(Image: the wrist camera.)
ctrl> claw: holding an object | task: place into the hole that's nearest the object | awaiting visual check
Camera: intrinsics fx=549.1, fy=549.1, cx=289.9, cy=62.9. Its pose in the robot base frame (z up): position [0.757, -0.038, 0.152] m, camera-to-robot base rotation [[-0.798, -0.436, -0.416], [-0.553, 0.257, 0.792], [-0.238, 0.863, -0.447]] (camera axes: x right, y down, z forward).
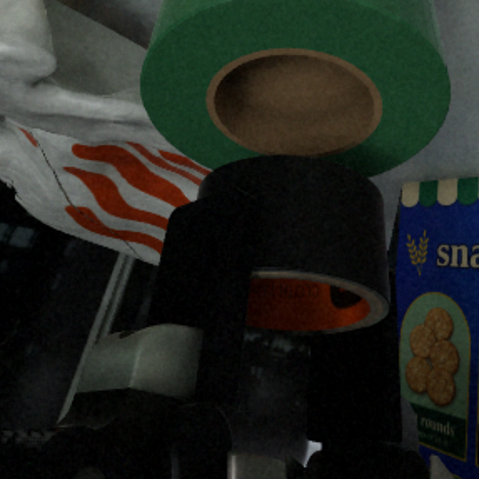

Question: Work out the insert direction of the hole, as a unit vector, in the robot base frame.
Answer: [0.00, 0.33, -0.94]

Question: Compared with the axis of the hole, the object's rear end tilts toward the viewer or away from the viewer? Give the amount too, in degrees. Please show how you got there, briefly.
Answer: If it were straight, the object would be seen about 61° from end-on
It's seen about 64° from end-on
Its rear end leans 64 - 61 = 3° away from the viewer, so its leading end points toward the viewer
Final answer: away, 3 degrees

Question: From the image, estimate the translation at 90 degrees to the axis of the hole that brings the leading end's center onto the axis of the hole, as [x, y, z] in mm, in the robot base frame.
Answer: [-1.5, 2.4, 0.8]

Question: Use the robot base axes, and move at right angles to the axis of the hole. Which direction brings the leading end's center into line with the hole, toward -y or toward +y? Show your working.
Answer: Move to the right ≈ -0.2 mm, along [-0.81, -0.55, -0.19]
Move away from the viewer ≈ 3.0 mm, along [-0.58, 0.77, 0.27]
y: -0.2 × -0.55 + 3.0 × 0.77 = 2.4 mm
Final answer: +y

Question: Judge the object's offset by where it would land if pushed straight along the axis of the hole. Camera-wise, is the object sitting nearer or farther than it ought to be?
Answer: nearer

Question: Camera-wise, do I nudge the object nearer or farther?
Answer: farther
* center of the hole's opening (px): (293, 109)
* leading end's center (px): (290, 201)
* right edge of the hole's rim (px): (374, 113)
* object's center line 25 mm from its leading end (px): (285, 305)
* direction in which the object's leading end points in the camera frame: [0.05, -0.76, 0.65]
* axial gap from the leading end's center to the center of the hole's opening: 31.7 mm
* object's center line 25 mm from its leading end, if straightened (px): (286, 303)
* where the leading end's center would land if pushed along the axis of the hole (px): (295, 103)
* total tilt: 3 degrees
